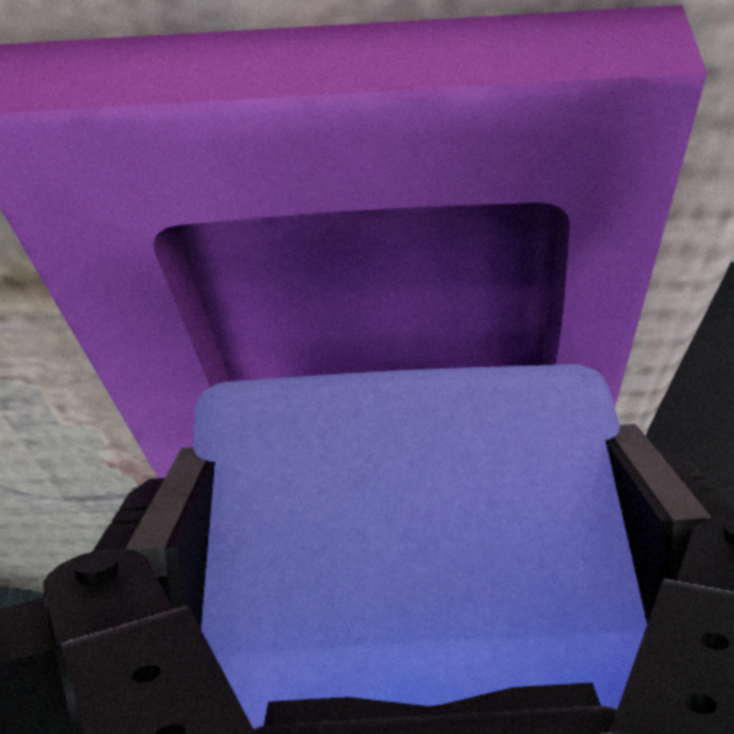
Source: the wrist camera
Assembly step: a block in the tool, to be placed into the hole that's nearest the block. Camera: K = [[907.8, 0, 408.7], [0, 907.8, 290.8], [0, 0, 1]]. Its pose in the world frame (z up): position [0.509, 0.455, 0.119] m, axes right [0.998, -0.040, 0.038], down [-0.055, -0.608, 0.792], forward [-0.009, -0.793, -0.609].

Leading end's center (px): [406, 460]
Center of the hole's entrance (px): [377, 334]
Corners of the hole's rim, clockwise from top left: [142, 222], [582, 197], [547, 416], [228, 433]
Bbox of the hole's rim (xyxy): [142, 197, 582, 433]
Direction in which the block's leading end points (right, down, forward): [-0.05, -0.79, 0.61]
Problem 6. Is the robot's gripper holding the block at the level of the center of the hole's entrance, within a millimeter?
No
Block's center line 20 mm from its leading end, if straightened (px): [410, 558]
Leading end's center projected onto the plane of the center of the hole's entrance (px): [403, 375]
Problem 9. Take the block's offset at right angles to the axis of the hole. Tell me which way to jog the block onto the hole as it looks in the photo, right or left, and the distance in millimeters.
Left, 5.1 millimeters
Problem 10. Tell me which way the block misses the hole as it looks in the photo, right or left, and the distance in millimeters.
Right, 5.1 millimeters
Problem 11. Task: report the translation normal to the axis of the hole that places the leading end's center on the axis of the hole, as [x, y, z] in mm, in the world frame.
[-4.5, 15.5, 0.0]
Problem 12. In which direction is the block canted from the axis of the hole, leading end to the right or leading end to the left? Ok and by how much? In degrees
Left, 1°
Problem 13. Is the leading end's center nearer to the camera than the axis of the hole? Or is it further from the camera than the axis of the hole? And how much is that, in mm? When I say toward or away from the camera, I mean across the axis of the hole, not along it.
Further, 15.3 mm
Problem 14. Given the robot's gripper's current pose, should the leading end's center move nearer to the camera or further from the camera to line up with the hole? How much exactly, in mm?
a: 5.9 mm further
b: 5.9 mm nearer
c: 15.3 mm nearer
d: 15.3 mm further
c
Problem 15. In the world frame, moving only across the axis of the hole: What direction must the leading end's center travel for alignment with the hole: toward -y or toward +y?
+y
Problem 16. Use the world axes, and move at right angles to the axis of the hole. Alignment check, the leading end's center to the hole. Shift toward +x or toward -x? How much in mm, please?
-x, 4.5 mm
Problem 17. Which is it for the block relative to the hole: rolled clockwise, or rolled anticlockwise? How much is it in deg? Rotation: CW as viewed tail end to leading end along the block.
Clockwise, 2°
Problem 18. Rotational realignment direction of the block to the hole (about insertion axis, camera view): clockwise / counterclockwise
counterclockwise
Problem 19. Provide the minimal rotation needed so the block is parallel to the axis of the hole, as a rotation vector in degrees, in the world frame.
[0, -1, 0]
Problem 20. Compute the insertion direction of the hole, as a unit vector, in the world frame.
[0.00, 0.00, -1.00]
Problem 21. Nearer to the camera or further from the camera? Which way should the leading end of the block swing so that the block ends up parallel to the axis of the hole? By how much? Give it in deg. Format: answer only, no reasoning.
0°
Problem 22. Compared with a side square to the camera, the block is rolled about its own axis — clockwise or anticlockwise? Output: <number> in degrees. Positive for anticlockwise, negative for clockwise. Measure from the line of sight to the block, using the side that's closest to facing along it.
-1
